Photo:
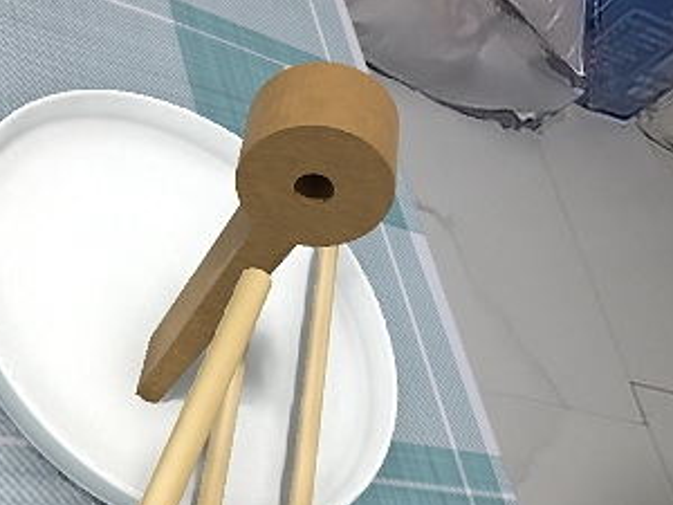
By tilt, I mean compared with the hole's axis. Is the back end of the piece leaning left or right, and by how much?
Left, 12°

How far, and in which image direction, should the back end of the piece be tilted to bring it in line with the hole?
12° to the right

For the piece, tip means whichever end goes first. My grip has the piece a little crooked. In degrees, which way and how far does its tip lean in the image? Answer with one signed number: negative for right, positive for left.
-12°

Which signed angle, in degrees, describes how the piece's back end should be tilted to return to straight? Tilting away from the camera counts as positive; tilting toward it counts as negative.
-13°

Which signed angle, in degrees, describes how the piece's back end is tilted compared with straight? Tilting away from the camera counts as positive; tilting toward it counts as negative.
+13°

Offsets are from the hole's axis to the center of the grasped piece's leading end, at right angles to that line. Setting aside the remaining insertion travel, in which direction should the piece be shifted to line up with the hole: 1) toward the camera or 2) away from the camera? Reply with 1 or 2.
2

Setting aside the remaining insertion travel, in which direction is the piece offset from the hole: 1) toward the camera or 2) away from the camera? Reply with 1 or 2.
1

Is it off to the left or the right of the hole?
left

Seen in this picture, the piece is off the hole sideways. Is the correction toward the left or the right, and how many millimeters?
Toward the right, 6.6 mm
